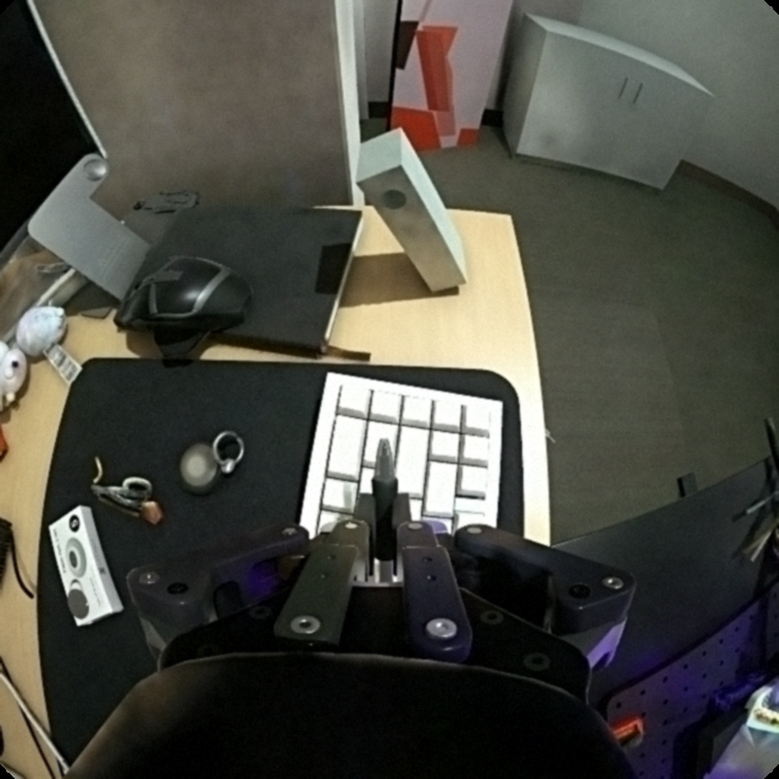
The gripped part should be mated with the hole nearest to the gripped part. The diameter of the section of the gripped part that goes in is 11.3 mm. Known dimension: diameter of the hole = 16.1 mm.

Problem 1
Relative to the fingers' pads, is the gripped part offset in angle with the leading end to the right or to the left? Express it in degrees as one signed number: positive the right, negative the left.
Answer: 0
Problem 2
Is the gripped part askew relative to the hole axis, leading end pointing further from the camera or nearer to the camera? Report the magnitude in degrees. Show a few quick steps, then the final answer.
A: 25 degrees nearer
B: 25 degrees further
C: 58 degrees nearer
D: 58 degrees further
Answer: If it were straight, the gripped part would be seen about 75° from end-on
It's seen about 100° from end-on
Its rear end leans 100 - 75 = 25° further from the camera, so its leading end points nearer to the camera
Answer: A
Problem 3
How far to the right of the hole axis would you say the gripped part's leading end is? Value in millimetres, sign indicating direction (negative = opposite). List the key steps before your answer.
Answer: Leading end at x=384, y=438, hole at x=393, y=199
Gap along the axis ≈ 148.5 mm
Pushed straight in, it lands at x=389, y=199
Its miss has a component of 4.0 px to the left
Scale that way ≈ 1.62 px/mm
Offset = 4.0 / 1.62 = 2.5 mm
Answer: -2.5
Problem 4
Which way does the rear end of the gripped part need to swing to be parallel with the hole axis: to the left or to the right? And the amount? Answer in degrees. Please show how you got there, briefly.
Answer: Leading end at x=384, y=438
50 mm back along its center line: x=385, y=547
If it were straight, that would be at x=381, y=560
The difference has a component of 3.4 px to the right
At about 2.39 px/mm, that's 3.4 / 2.39 = 1.4 mm
Its rear end leans asin(1.4 / 50) = 2° that way, so its leading end points to the left
Answer: 2 degrees left
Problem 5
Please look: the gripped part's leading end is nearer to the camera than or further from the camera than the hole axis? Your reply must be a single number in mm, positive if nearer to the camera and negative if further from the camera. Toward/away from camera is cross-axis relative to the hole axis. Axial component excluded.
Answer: 0.1
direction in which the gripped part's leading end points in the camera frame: [-0.01, -1.00, -0.05]
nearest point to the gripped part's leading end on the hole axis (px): x=390, y=438
